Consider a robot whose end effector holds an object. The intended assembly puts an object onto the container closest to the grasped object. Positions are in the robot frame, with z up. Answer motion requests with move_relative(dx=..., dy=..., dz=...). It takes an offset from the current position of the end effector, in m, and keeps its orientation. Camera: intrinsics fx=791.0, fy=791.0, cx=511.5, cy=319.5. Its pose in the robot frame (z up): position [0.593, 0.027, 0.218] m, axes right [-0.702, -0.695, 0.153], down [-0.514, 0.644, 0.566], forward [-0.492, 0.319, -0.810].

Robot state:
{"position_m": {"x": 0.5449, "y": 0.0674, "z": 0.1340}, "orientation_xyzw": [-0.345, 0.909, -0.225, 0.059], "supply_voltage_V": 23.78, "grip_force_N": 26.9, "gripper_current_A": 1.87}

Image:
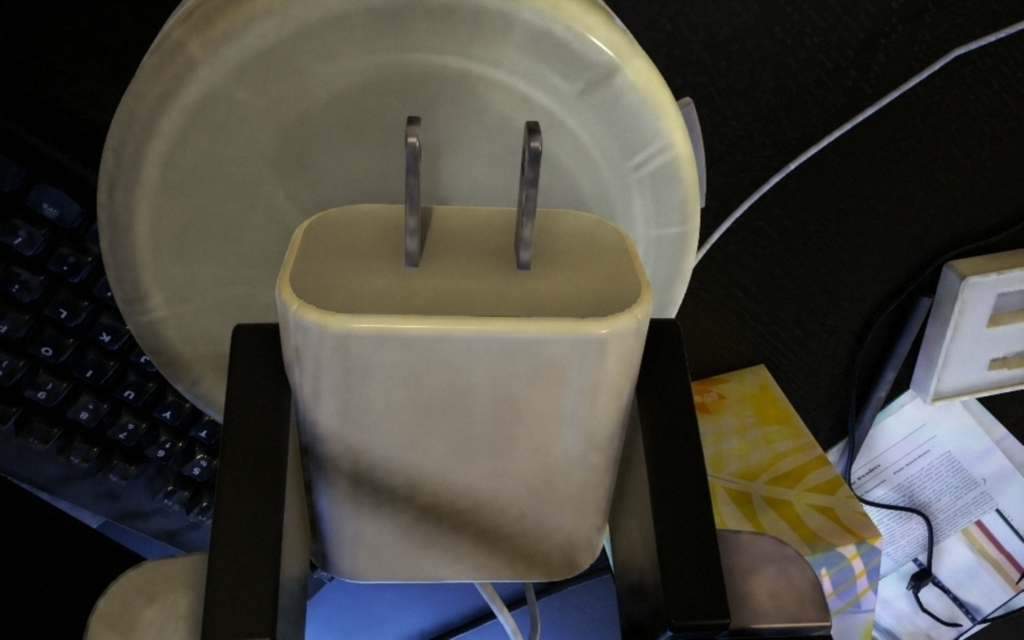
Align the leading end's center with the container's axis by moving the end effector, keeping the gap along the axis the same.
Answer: move_relative(dx=-0.0004, dy=0.0073, dz=0.0000)
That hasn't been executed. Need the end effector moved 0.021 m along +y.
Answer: move_relative(dx=0.0000, dy=0.0210, dz=0.0000)
